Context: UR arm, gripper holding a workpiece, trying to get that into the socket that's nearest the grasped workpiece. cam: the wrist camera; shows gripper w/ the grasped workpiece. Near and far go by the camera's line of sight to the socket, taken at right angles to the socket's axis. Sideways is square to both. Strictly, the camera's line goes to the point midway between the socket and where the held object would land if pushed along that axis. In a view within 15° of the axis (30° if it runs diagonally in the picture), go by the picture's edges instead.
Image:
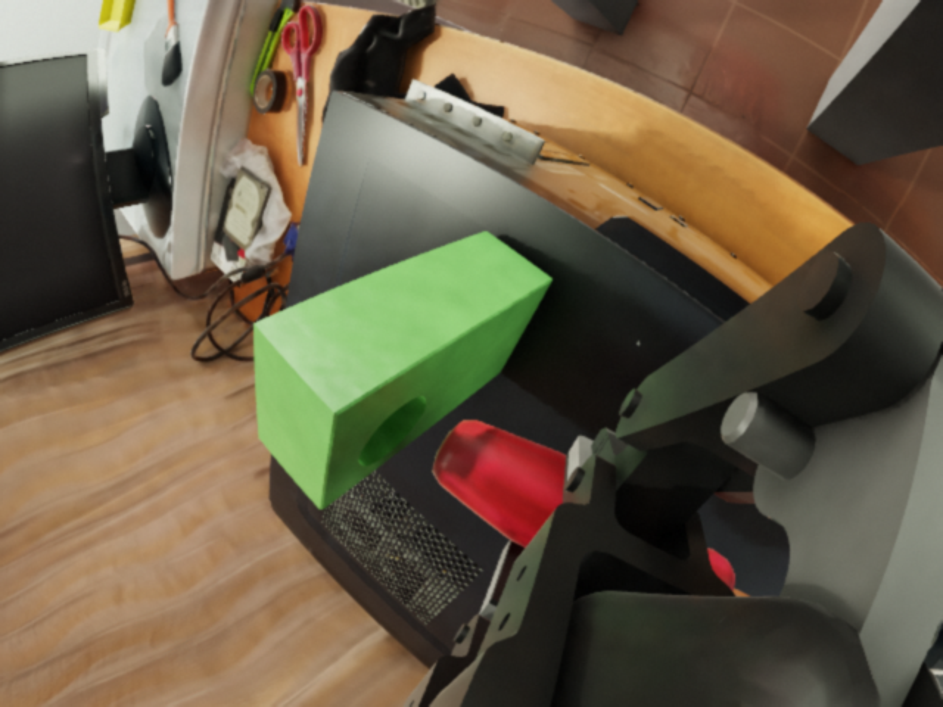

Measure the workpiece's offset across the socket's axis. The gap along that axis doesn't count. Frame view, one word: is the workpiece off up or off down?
up

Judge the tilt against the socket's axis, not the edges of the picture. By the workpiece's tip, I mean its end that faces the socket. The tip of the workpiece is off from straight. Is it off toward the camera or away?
toward

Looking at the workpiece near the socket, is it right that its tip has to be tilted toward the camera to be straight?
No

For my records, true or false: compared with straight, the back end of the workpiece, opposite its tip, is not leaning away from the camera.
False

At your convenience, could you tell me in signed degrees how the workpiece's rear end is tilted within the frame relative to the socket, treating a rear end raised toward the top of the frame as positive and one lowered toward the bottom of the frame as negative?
+12°

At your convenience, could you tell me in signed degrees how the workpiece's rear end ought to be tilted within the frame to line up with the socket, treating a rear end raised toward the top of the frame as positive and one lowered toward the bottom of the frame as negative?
-12°

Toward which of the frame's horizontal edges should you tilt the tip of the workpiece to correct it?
Toward the top edge

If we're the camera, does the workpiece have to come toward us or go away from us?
away from us
